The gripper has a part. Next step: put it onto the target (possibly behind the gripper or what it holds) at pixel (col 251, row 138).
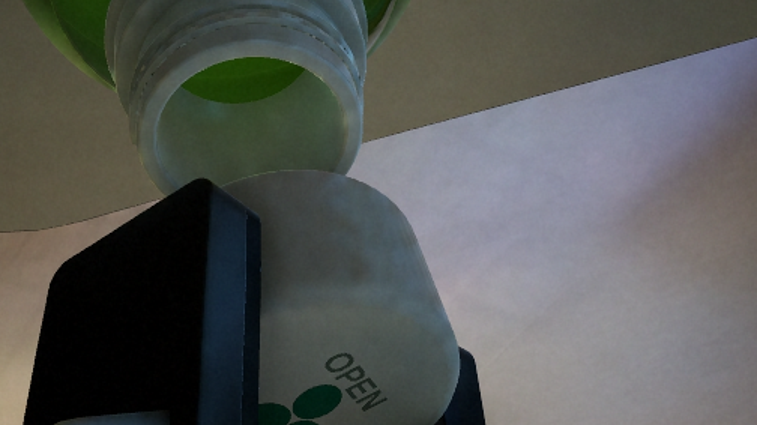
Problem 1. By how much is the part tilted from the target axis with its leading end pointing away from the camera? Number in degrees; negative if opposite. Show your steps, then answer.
If it were straight, the part would be seen about 44° from end-on
It's seen about 46° from end-on
Its back end leans 46 - 44 = 2° farther from the camera, so its leading end points closer to the camera
Answer: -2

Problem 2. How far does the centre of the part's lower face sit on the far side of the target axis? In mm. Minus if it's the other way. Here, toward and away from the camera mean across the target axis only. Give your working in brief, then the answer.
Leading end at (277,275), target at (251,138)
Gap along the axis ≈ 12.4 mm
Pushed straight on, it lands at (266,200)
Its miss has a component of 63.3 px farther from the camera
Scale that way ≈ 7.01 px/mm
Offset = 63.3 / 7.01 = 9.0 mm
Answer: 9.0

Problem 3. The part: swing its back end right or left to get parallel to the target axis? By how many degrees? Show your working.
Leading end at (277,275)
10 mm back along its center line: (295,346)
If it were straight, that would be at (288,346)
The difference has a component of 7.2 px right
At about 10.26 px/mm, that's 7.2 / 10.26 = 0.7 mm
Its back end leans asin(0.7 / 10) = 4° that way, so its leading end points left
Answer: 4° left
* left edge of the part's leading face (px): (135,304)
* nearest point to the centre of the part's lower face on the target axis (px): (261,211)
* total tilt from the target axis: 4°
